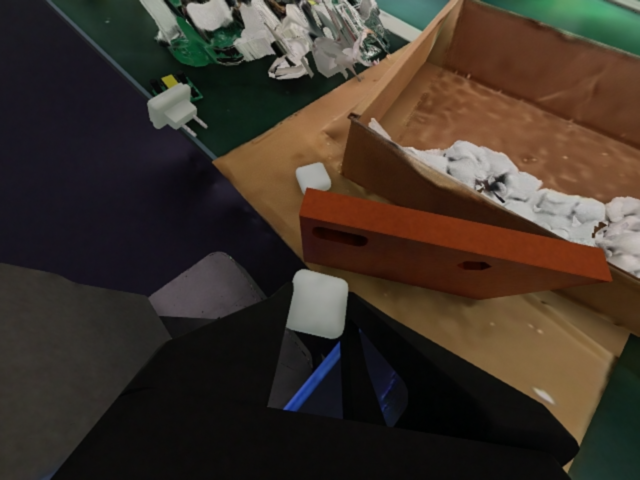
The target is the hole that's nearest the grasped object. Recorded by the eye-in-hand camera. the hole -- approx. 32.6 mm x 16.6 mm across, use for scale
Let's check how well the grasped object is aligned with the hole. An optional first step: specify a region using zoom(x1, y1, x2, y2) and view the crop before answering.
zoom(230, 210, 390, 370)
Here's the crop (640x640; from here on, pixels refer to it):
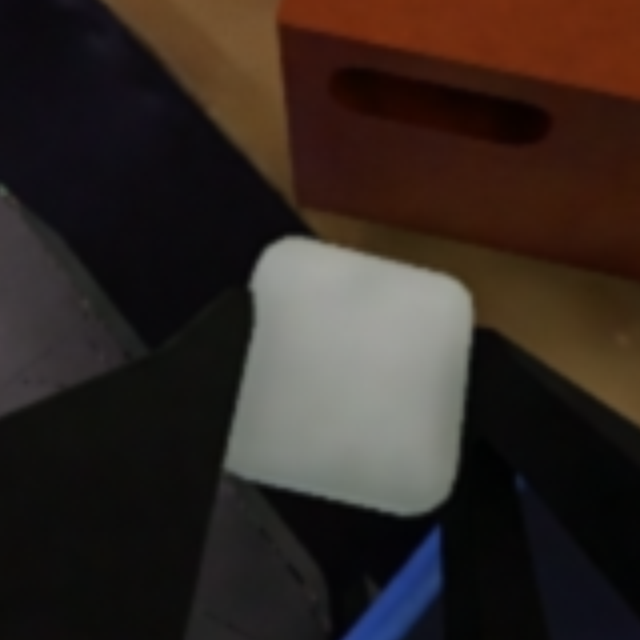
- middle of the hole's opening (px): (438, 108)
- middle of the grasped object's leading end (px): (368, 263)
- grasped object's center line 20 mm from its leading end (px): (341, 409)
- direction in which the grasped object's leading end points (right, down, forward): [0.17, -0.83, 0.54]
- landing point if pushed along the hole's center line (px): (401, 110)

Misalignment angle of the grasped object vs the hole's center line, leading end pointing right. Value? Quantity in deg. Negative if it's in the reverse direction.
-2

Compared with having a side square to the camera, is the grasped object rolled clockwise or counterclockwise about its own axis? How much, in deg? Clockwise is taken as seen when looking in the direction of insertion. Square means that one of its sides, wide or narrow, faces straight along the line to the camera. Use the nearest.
9 degrees clockwise

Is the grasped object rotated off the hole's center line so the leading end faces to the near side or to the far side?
far side

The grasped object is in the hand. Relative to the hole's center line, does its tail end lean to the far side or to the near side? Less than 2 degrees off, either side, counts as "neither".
near side

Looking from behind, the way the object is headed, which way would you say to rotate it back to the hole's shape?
Counterclockwise.

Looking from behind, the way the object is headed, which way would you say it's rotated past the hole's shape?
Clockwise.

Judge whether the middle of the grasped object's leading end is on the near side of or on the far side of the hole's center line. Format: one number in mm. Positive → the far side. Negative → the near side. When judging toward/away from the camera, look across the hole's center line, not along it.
3.5

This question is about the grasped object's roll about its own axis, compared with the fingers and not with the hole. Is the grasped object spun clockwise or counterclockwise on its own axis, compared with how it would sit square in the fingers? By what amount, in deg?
1 degree counterclockwise
